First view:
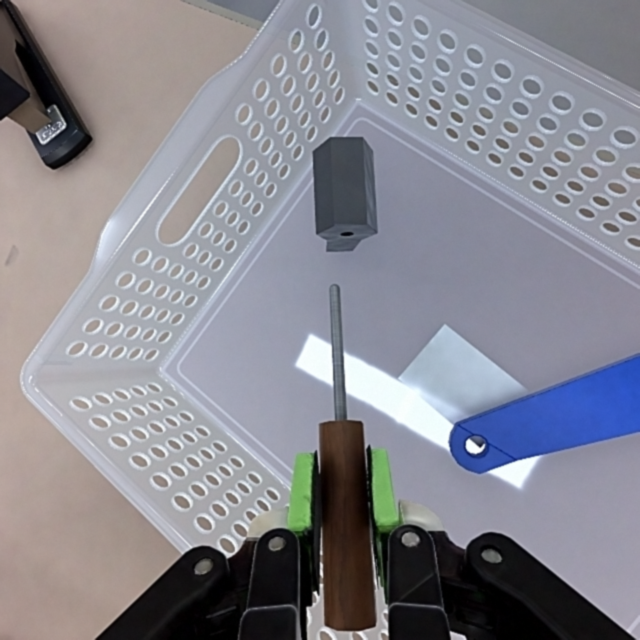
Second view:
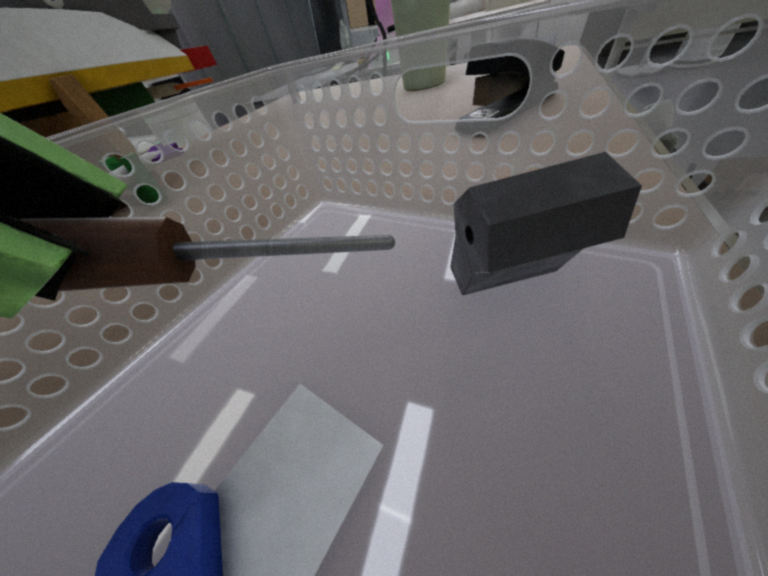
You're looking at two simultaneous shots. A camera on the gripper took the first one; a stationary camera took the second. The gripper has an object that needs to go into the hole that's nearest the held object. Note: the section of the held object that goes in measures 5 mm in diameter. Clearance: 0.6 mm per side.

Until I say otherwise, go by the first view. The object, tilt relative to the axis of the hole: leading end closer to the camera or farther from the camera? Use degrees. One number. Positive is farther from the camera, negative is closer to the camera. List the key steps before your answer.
If it were straight, the object would be seen about 80° from end-on
It's seen about 63° from end-on
Its rear end leans 80 - 63 = 17° closer to the camera, so its leading end points farther from the camera
Final answer: 17
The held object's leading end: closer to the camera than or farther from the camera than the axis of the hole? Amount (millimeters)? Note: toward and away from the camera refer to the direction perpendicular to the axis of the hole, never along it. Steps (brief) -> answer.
The first view: leading end at (334, 284), hole at (347, 234)
The second view: leading end at (394, 242), hole at (469, 235)
Let g be the gap along the axis, d the offset away from the first view's camera, and s the offset to the right in the first view
s ≈ -6.9 mm
In the first view it looks 22.0 mm out along the axis: 0.96 g + 0.29 d + 0.01 s = 22.0
In the second view it looks -4.0 mm across the axis (down is positive): 0.67 d + 0.74 s = -4.0
Solving: g = 22.5 mm, d = 1.7 mm
Final answer: Farther, 1.7 mm
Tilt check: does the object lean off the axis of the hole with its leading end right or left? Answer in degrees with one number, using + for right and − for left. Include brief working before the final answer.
Leading end at (334, 284)
50 mm back along its center line: (339, 393)
If it were straight, that would be at (339, 395)
The difference has a component of 1.1 px right
At about 2.35 px/mm, that's 1.1 / 2.35 = 0.5 mm
Its rear end leans asin(0.5 / 50) = 1° that way, so its leading end points left
Final answer: -1
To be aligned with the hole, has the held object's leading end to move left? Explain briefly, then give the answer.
Leading end at (334, 284), hole at (347, 234)
Gap along the axis ≈ 22.6 mm
Pushed straight in, it lands at (332, 236)
Its miss has a component of 15.0 px left
Scale that way ≈ 2.19 px/mm
Offset = 15.0 / 2.19 = 6.8 mm
Final answer: No
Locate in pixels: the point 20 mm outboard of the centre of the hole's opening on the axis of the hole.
(349, 277)
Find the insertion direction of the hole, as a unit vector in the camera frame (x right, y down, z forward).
[-0.04, -0.99, 0.10]
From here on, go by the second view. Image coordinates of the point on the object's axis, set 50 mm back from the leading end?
(227, 249)
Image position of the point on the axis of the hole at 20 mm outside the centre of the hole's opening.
(407, 251)
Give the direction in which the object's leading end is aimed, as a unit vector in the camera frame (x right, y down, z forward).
[0.97, -0.09, 0.23]
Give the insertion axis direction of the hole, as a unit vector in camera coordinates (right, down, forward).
[0.97, -0.25, -0.01]
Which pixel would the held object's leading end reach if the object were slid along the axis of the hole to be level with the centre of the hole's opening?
(460, 225)
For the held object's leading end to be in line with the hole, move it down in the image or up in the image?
Down
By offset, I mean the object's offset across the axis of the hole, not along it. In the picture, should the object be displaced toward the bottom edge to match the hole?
Yes
